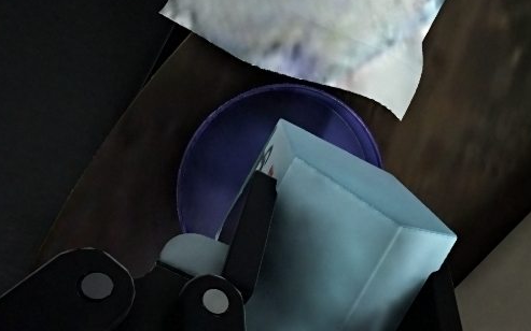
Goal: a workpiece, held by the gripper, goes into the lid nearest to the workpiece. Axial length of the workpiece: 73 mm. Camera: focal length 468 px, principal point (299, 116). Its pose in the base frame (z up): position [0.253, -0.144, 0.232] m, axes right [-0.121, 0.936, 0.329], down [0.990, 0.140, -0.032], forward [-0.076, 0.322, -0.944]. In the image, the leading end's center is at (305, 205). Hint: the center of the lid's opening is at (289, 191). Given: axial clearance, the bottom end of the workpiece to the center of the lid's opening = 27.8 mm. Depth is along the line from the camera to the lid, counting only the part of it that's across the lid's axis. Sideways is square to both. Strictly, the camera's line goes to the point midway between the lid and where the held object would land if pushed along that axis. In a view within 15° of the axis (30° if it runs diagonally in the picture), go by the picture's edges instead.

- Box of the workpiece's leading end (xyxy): [215, 116, 394, 289]
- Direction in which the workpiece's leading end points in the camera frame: [-0.08, -0.15, 0.99]
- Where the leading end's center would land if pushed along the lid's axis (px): (283, 195)
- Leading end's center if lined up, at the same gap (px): (312, 200)
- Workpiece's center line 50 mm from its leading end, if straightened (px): (367, 232)

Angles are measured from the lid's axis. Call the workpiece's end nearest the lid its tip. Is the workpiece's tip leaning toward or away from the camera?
It's leaning away from the camera.

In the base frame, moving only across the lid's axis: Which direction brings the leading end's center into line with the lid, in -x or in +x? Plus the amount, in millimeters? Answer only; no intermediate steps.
-x, 2 mm

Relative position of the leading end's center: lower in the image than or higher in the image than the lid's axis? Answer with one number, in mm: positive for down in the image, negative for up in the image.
3

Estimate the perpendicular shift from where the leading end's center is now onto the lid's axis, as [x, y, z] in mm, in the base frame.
[-2.0, 2.8, 0.0]

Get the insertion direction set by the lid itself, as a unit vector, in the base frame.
[0.00, 0.00, -1.00]

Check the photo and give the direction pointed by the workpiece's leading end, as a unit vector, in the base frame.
[-0.22, 0.22, -0.95]

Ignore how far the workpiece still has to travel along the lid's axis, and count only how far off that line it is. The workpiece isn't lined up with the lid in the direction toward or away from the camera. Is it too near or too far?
Too near

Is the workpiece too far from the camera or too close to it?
Too close to the camera, by 2 mm.

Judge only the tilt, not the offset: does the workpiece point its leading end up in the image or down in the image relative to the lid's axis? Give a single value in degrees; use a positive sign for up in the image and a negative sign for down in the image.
16

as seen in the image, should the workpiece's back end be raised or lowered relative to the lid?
it should be raised.
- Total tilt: 18°
